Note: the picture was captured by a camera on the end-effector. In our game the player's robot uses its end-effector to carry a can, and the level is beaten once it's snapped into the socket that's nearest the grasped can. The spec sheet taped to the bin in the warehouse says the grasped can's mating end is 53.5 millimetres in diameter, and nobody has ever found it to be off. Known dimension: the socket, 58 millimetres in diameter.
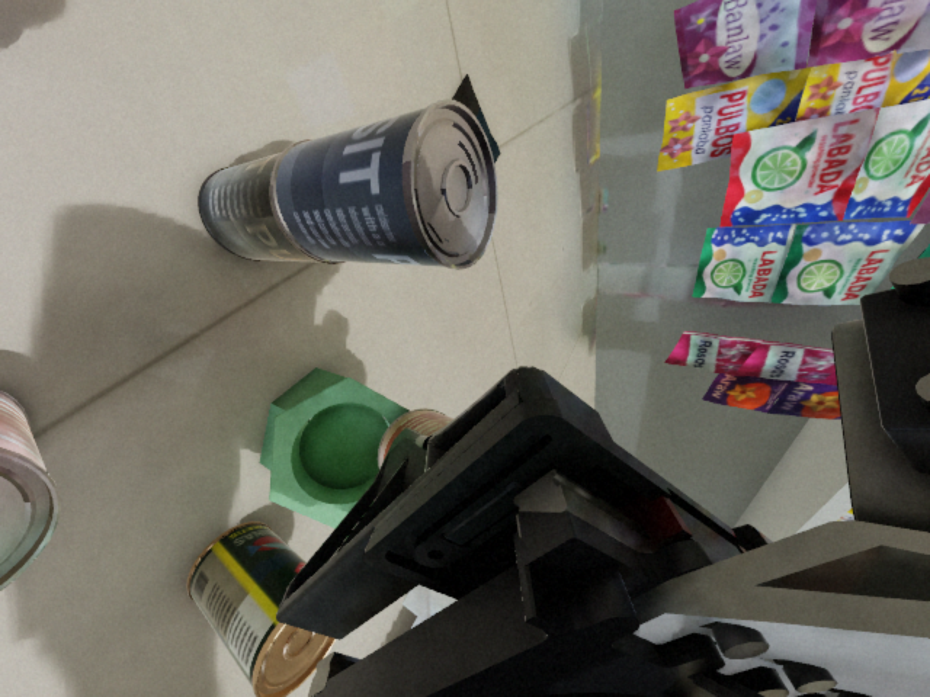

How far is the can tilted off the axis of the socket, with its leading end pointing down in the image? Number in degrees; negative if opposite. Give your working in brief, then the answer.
Leading end at (421, 451)
10 mm back along its center line: (426, 456)
If it were straight, that would be at (425, 455)
The difference has a component of 1.1 px down in the image
At about 1.74 px/mm, that's 1.1 / 1.74 = 0.6 mm
Its tail end leans asin(0.6 / 10) = 3° that way, so its leading end points up in the image
Final answer: -3

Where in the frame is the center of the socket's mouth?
(346, 452)

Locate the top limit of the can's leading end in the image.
(423, 408)

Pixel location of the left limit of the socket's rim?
(291, 456)

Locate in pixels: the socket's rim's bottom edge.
(344, 504)

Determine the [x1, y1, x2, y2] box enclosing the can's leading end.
[377, 408, 461, 496]

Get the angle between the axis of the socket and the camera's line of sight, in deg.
10

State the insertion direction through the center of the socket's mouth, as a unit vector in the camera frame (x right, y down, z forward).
[-0.33, 0.11, 0.94]

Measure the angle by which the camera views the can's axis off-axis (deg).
22

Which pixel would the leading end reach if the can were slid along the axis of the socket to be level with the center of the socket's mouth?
(420, 450)
